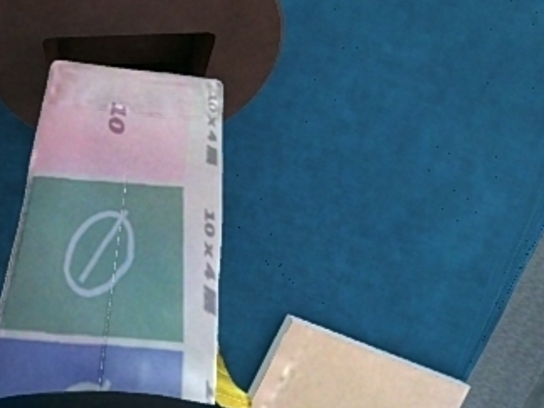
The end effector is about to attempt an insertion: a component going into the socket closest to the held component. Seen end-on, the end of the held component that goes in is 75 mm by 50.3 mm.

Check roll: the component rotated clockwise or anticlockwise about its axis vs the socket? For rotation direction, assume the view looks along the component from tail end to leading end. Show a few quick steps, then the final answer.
Across its leading end, its midline runs from [57, 91] to [204, 111]
Matched to the socket, that would run from [58, 96] to [206, 107]
So it's rolled about 6° clockwise
=> clockwise
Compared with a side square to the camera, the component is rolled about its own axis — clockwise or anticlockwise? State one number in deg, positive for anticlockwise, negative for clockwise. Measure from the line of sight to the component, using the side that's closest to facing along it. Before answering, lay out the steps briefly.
Across its leading end, its midline runs from [57, 91] to [204, 111]
Square to the camera, that would run from [58, 94] to [205, 109]
So it's rolled about 3° clockwise
=> -3
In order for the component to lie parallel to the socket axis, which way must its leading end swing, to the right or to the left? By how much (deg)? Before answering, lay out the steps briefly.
Leading end at [131, 101]
50 mm back along its center line: [119, 195]
If it were straight, that would be at [133, 195]
The difference has a component of 13.6 px to the left
At about 2.31 px/mm, that's 13.6 / 2.31 = 5.9 mm
Its tail end leans asin(5.9 / 50) = 7° that way, so its leading end points to the right
=> left, 7°
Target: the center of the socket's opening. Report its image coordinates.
[126, 78]
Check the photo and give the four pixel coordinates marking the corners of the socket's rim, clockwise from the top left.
[39, 38], [218, 31], [194, 109], [57, 112]
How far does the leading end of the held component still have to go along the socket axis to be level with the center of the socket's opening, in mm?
13.4 mm
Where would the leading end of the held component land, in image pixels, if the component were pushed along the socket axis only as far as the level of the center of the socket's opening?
[130, 79]
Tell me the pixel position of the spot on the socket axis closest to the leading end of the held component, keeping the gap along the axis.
[126, 100]
